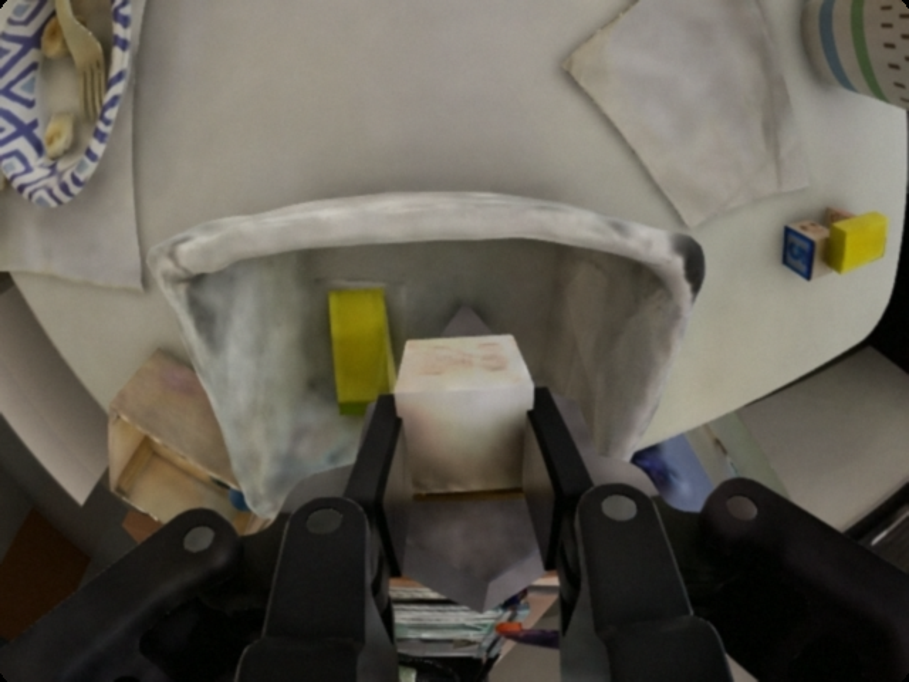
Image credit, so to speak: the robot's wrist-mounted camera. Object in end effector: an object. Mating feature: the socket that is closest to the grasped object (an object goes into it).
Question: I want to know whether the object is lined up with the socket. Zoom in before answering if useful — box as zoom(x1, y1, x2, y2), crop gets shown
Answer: zoom(240, 280, 590, 630)
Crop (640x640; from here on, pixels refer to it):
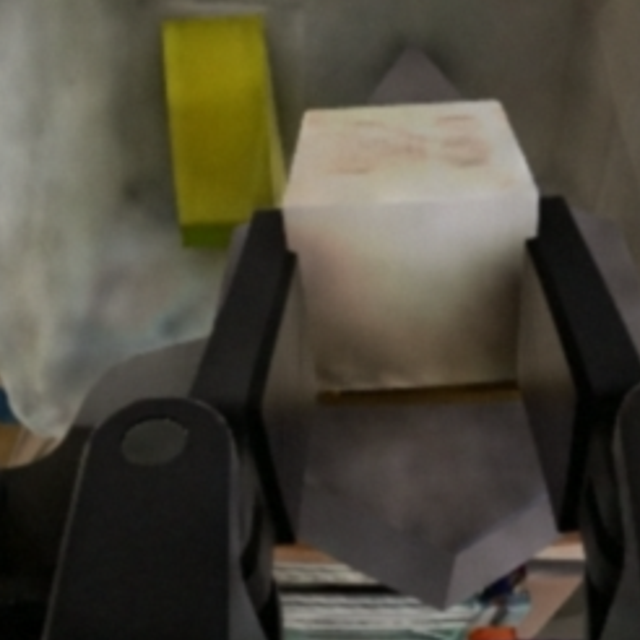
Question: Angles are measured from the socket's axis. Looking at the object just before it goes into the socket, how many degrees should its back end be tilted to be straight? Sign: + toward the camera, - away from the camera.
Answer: +11°
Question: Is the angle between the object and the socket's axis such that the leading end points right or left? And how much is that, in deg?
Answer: right, 4°
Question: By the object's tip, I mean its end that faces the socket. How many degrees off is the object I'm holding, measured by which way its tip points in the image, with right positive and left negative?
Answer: 4°
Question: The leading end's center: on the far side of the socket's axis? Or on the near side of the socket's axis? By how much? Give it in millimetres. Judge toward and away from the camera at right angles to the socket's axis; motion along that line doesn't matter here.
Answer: near side, 12.7 mm
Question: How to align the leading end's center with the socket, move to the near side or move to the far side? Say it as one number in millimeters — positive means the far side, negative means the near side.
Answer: 12.7
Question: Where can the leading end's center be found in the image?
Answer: (414, 321)
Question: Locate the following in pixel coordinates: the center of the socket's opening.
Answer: (436, 311)
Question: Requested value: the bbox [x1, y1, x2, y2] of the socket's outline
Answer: [331, 240, 552, 394]
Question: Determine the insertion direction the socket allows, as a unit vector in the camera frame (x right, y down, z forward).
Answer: [0.00, 0.84, 0.54]
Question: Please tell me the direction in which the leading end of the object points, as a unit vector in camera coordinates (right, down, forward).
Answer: [0.05, 0.93, 0.37]
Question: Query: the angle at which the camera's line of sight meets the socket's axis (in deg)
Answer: 41°
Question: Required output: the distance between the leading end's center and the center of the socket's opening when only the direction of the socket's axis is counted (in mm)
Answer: 11.9 mm
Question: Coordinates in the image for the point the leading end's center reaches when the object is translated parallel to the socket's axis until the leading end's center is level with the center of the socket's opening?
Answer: (412, 369)
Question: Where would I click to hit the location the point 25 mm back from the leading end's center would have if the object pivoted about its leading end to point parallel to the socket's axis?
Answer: (418, 189)
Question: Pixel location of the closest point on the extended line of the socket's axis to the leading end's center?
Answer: (440, 261)
